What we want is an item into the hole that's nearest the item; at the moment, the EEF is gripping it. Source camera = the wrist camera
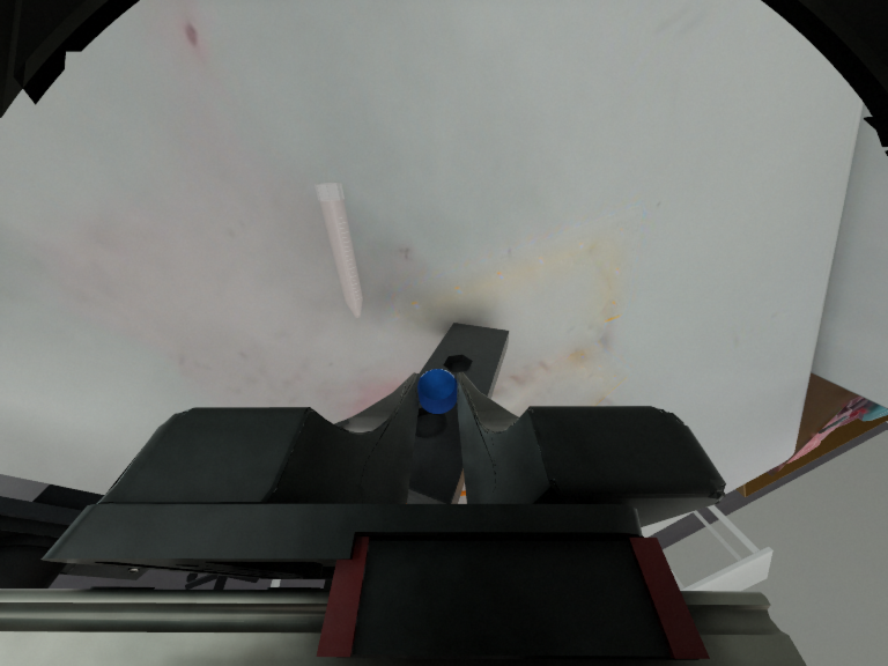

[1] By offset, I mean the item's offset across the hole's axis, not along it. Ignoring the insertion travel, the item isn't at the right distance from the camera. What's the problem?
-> It's too close to the camera.
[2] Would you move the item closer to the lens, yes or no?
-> No
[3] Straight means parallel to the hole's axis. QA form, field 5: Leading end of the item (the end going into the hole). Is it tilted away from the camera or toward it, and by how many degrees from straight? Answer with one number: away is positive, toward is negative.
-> 15.3°
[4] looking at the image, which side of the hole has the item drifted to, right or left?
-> right
